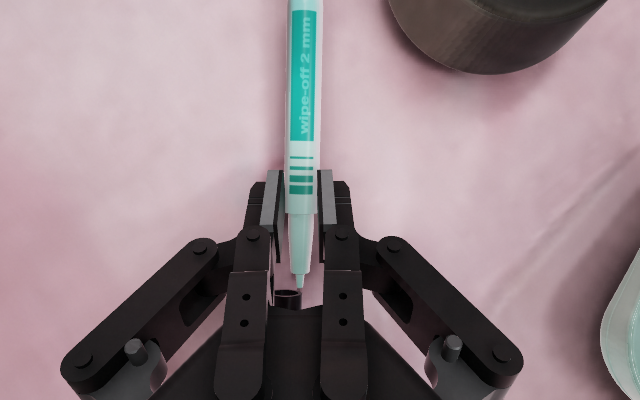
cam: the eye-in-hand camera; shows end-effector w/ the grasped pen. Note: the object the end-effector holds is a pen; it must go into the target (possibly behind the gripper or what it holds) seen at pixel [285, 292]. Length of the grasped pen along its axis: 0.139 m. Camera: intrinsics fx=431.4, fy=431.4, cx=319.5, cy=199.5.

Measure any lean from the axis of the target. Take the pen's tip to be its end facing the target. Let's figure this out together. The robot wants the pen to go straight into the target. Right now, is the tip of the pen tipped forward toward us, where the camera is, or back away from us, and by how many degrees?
Back away from us, 5.7 degrees.
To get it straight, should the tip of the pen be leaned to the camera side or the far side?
Lean it 5.7° to the camera side.
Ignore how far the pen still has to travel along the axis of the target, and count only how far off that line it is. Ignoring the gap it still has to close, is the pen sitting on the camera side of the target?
No
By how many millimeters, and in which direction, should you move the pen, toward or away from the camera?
4.7 mm toward the camera
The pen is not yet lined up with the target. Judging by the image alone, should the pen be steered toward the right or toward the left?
Toward the left
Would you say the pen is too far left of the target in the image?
No
